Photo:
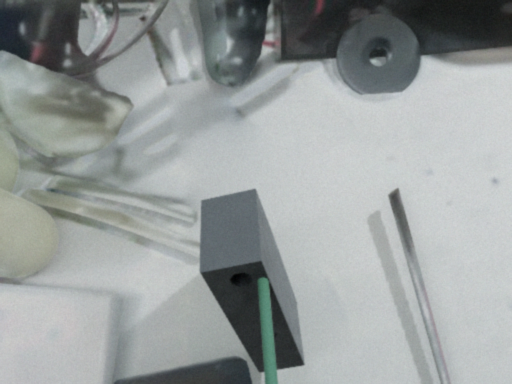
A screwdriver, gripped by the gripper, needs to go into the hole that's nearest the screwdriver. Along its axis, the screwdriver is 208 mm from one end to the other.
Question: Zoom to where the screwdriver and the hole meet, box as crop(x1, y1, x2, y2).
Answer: crop(220, 230, 340, 350)
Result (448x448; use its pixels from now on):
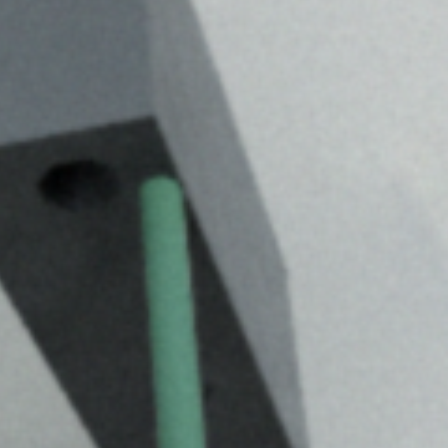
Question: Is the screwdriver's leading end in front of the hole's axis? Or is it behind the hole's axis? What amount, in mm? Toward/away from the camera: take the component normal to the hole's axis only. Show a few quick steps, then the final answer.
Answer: Leading end at [161, 189], hole at [80, 186]
Gap along the axis ≈ 0.6 mm
Pushed straight in, it lands at [160, 184]
Its miss has a component of 3.3 px away from the viewer
Scale that way ≈ 5.05 px/mm
Offset = 3.3 / 5.05 = 0.7 mm
So: behind, 0.7 mm
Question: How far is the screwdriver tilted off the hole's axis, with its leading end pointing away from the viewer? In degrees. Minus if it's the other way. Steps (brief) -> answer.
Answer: Leading end at [161, 189]
20 mm back along its center line: [174, 353]
If it were straight, that would be at [174, 352]
The difference has a component of 1.1 px away from the viewer
At about 4.77 px/mm, that's 1.1 / 4.77 = 0.2 mm
Its rear end leans asin(0.2 / 20) = 1° that way, so its leading end points toward the viewer
So: -1
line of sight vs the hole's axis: 56 degrees
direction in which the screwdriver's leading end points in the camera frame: [-0.06, -0.73, 0.68]
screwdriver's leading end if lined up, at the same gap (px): [80, 191]
